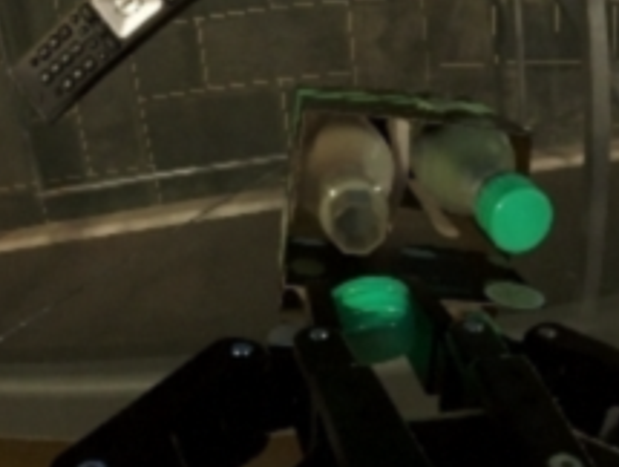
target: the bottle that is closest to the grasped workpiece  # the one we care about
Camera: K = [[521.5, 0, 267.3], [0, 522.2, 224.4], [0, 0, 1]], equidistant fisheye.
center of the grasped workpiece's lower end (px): x=367, y=299
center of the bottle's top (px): x=358, y=228
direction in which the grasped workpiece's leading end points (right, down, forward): [0.00, -0.77, 0.64]
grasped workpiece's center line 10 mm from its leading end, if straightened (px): x=371, y=316
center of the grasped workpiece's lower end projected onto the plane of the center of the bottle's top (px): x=358, y=257

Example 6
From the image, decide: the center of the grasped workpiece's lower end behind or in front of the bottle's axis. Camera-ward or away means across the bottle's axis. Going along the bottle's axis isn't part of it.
behind

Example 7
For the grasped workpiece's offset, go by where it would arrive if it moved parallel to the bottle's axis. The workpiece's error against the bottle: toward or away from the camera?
Away

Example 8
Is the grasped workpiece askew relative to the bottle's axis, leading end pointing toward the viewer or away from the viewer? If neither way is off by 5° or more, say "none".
toward

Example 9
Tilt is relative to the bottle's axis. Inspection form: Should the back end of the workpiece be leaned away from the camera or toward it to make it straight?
The back end should be leaned 27° toward the camera.
